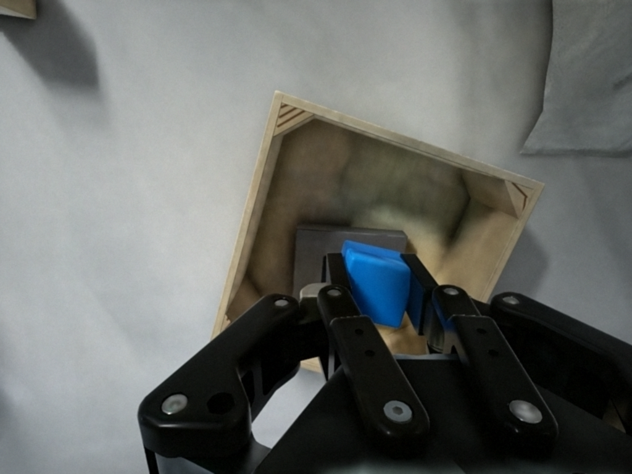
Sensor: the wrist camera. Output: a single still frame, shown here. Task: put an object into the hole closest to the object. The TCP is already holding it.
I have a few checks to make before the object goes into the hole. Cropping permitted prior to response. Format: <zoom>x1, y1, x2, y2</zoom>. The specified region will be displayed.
<zoom>250, 170, 430, 350</zoom>
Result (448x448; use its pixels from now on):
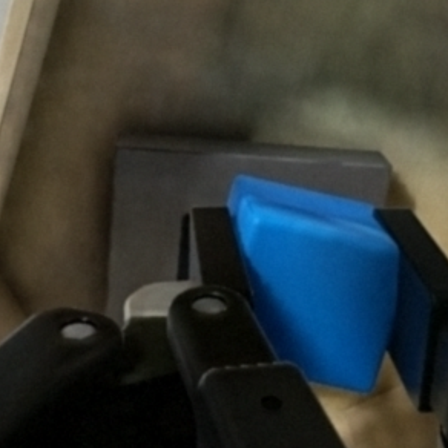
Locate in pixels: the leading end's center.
(287, 252)
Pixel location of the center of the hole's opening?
(237, 269)
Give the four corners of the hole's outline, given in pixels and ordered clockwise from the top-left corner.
(182, 212), (302, 221), (289, 324), (173, 316)
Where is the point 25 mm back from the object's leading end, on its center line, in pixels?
(310, 300)
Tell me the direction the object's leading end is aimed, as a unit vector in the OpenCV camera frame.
[-0.03, -0.24, 0.97]
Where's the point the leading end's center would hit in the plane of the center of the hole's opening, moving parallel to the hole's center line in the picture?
(265, 189)
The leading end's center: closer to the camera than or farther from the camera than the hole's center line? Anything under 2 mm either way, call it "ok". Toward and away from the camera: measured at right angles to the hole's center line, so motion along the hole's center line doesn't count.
Closer
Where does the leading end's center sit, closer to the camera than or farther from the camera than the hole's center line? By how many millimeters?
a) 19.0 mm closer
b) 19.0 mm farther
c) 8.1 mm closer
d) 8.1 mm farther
a
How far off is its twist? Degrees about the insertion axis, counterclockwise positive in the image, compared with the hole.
-9
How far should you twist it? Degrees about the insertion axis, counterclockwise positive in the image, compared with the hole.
+9
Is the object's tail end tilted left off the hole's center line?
No
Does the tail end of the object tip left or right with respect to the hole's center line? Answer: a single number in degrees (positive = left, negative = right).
-2
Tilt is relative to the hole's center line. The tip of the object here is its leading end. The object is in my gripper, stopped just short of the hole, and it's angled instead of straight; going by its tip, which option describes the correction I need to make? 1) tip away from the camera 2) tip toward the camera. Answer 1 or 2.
2
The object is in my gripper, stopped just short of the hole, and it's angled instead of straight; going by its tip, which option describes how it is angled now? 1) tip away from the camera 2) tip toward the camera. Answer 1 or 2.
1
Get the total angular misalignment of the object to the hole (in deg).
3 deg
